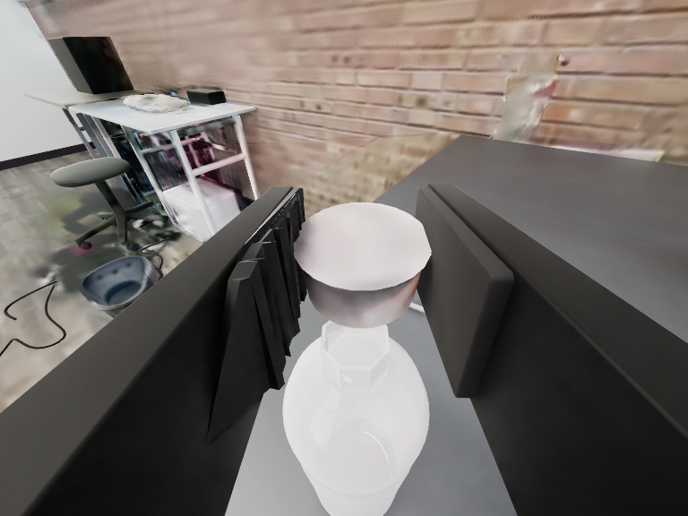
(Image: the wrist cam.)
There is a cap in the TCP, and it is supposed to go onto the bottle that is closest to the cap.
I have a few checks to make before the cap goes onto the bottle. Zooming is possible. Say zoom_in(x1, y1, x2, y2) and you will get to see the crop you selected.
zoom_in(240, 170, 490, 420)
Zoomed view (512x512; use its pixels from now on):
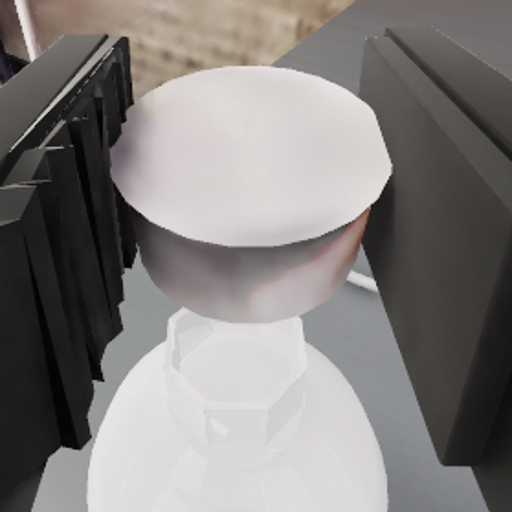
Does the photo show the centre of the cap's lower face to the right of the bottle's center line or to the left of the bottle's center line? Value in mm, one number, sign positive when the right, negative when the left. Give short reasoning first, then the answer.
Leading end at (246, 228), bottle at (235, 342)
Gap along the axis ≈ 28.3 mm
Pushed straight on, it lands at (245, 340)
Its miss has a component of 10.1 px to the right
Scale that way ≈ 5.62 px/mm
Offset = 10.1 / 5.62 = 1.8 mm
=> +1.8
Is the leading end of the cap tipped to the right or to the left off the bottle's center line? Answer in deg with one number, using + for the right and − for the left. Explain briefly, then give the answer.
Leading end at (246, 228)
10 mm back along its center line: (247, 177)
If it were straight, that would be at (247, 175)
The difference has a component of 0.3 px to the left
At about 7.59 px/mm, that's 0.3 / 7.59 = 0.0 mm
Its rear end leans asin(0.0 / 10) = 0° that way
=> 0
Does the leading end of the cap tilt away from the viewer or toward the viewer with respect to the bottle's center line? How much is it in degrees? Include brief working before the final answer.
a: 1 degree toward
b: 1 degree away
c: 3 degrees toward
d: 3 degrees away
Leading end at (246, 228)
10 mm back along its center line: (247, 177)
If it were straight, that would be at (247, 175)
The difference has a component of 2.5 px toward the viewer
At about 4.83 px/mm, that's 2.5 / 4.83 = 0.5 mm
Its rear end leans asin(0.5 / 10) = 3° that way, so its leading end points away from the viewer
=> d
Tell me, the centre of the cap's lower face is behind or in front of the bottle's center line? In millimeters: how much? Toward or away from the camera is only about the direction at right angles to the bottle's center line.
Behind, 0.4 mm
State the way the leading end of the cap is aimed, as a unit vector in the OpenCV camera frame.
[0.04, 0.73, 0.68]
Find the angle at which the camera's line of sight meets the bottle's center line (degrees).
33 degrees
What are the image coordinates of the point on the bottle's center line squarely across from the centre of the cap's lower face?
(234, 230)
